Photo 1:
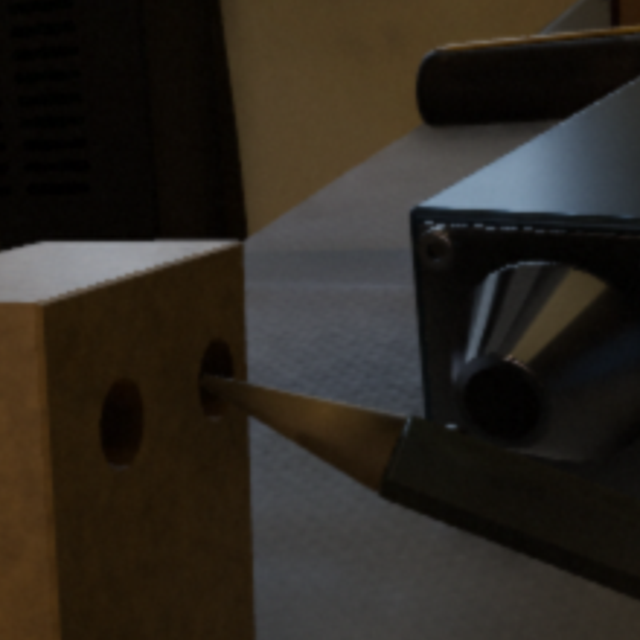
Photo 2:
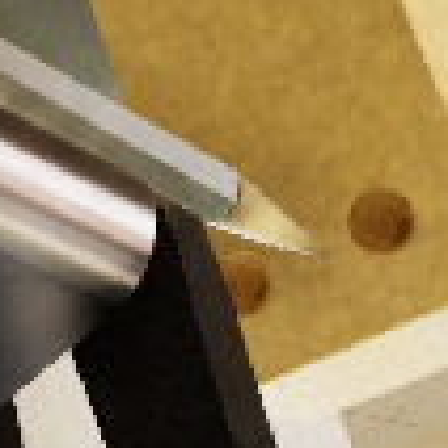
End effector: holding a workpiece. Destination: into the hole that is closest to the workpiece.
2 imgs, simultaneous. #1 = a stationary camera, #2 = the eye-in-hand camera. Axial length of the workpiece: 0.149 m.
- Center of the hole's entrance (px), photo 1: [122, 423]
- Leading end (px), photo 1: [202, 379]
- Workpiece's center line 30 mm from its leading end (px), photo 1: [569, 521]
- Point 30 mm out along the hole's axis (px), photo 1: [505, 454]
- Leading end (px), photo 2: [325, 256]
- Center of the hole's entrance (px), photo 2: [380, 220]
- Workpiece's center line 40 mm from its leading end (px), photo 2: [51, 104]
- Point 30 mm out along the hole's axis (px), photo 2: [249, 169]
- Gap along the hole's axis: 4.6 mm
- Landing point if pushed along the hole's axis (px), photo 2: [344, 263]
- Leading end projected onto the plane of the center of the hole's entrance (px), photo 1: [152, 376]

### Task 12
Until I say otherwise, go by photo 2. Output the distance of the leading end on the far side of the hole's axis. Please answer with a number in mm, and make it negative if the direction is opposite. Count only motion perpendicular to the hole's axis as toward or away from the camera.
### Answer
+2.5

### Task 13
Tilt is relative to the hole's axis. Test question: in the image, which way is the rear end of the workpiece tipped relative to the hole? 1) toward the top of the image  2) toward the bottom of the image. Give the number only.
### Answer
1

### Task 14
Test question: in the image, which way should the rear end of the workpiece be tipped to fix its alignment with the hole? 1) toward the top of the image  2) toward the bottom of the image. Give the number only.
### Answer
2

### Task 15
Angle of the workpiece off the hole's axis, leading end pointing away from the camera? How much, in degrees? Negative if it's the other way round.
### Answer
-23

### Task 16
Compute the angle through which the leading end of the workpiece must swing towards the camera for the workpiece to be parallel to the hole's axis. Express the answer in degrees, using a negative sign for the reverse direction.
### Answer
-23

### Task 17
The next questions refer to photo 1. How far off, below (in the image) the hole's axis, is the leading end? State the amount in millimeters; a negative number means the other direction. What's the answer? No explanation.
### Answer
-4.1

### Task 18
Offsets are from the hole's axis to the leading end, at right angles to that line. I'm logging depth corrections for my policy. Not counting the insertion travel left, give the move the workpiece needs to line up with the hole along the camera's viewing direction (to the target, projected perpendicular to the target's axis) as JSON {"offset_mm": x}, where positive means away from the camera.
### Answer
{"offset_mm": -5.0}

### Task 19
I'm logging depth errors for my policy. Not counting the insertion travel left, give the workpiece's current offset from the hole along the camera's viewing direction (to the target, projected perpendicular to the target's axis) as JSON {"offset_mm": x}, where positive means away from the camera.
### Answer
{"offset_mm": 5.0}
